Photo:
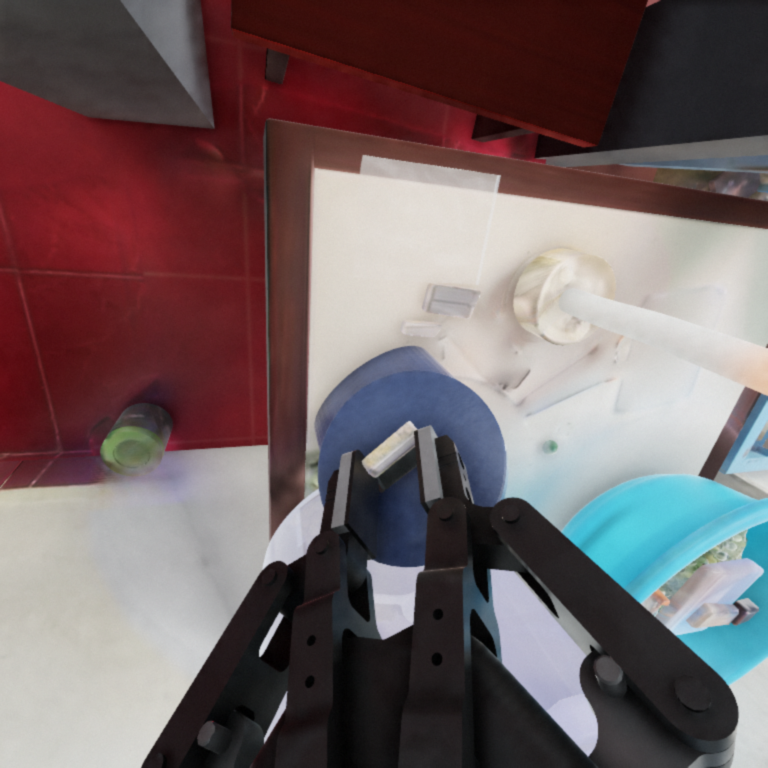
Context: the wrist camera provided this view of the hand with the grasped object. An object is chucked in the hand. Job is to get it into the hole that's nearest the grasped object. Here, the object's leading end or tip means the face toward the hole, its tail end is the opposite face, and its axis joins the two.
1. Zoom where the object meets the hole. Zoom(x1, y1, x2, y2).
zoom(350, 380, 480, 510)
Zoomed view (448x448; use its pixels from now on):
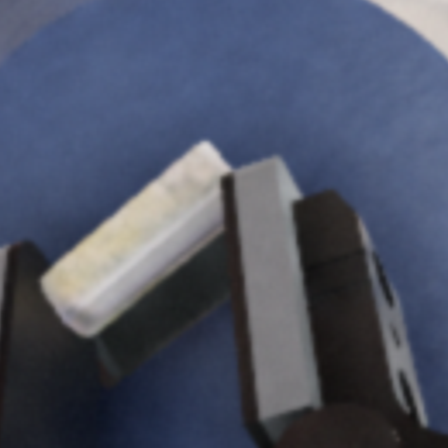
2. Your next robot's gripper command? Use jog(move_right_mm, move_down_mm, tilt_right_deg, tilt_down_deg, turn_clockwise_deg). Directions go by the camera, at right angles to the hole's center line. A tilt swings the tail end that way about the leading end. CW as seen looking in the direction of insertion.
jog(0.0, 0.1, 0, 0, 3)
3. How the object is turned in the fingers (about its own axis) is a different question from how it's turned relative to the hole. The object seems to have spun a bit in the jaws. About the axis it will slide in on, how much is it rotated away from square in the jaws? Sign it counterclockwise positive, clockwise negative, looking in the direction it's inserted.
24°
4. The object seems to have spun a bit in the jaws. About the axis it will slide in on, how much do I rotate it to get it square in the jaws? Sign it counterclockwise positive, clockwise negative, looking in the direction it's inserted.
-24°
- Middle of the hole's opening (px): [187, 274]
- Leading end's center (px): [160, 254]
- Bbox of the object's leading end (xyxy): [70, 171, 252, 339]
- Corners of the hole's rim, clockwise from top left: [72, 312], [259, 170], [306, 234], [113, 380]
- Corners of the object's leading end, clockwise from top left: [70, 300], [223, 171], [252, 208], [97, 339]
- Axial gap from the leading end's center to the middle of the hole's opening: 10.9 mm
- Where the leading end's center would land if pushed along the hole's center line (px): [187, 273]
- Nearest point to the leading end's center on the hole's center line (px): [160, 255]
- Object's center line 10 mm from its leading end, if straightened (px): [133, 235]
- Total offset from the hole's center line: 0.1 mm
